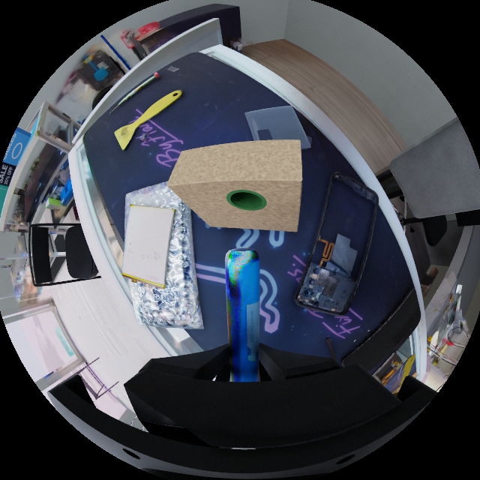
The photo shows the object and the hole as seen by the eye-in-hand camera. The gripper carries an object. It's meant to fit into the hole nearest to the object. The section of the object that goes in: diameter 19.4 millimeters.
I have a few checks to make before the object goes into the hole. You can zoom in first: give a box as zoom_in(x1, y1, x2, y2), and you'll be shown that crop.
zoom_in(100, 130, 340, 370)
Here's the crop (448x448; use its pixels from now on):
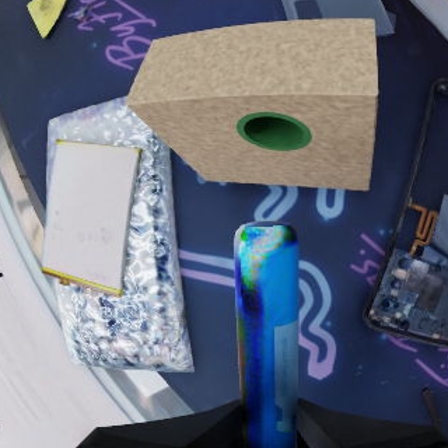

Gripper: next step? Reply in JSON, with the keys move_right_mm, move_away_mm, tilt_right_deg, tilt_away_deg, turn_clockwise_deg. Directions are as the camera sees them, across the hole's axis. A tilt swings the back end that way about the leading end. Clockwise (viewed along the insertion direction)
{"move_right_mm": -2.1, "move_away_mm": 0.2, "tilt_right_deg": -11, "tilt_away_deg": -17, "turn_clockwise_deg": 0}

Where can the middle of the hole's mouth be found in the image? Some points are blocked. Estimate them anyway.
(273, 133)

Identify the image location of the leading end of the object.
(265, 221)

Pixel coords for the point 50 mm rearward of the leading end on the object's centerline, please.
(268, 372)

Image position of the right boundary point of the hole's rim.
(304, 138)

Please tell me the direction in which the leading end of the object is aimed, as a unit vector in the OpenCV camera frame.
[-0.02, -1.00, -0.02]

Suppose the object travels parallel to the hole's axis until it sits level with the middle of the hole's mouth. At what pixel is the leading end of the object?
(280, 134)

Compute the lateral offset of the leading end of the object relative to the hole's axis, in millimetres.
2.1 mm
